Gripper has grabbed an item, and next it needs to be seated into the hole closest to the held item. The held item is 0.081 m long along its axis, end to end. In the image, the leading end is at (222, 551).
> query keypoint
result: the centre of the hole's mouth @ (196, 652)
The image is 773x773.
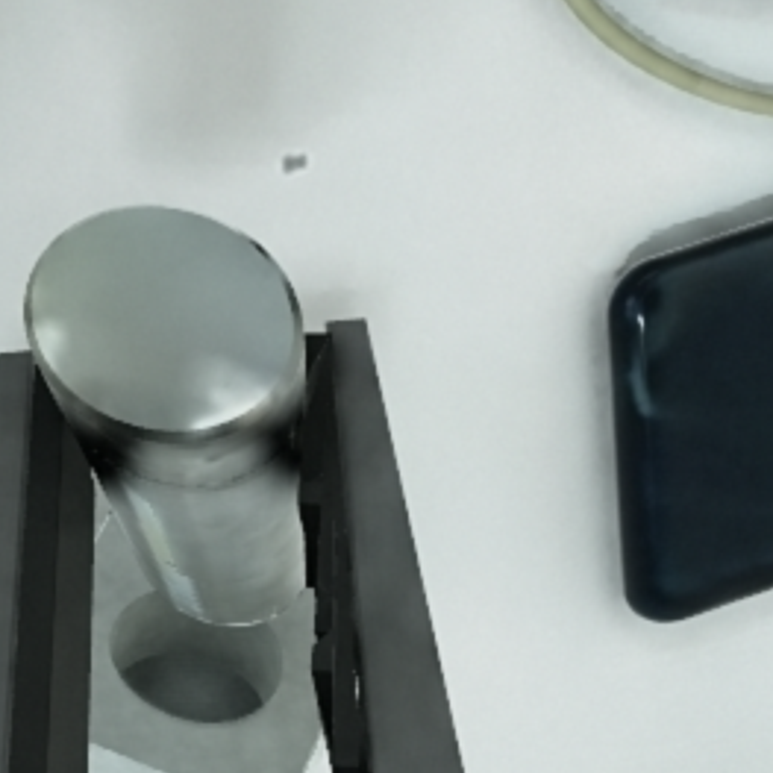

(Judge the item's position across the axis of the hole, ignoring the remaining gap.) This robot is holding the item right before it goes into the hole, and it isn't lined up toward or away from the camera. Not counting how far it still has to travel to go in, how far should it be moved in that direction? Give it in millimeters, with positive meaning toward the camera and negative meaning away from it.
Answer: +0.8 mm
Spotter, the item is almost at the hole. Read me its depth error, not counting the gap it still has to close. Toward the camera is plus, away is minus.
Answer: -0.8 mm
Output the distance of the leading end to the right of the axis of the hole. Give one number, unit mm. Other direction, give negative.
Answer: +1.5
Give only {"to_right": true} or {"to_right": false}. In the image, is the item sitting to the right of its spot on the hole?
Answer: {"to_right": true}
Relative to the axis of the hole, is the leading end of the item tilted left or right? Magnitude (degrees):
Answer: right, 4.9 deg
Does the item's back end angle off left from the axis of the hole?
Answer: yes
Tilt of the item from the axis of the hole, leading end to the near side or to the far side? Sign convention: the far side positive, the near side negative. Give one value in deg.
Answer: +21.6
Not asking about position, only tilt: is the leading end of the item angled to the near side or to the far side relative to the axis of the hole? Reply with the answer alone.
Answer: far side
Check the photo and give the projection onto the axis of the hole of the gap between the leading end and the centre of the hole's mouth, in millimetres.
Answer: 23.7 mm
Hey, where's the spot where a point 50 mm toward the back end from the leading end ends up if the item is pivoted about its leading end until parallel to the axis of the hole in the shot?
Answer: (267, 273)
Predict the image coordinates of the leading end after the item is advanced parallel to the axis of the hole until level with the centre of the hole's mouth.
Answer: (207, 649)
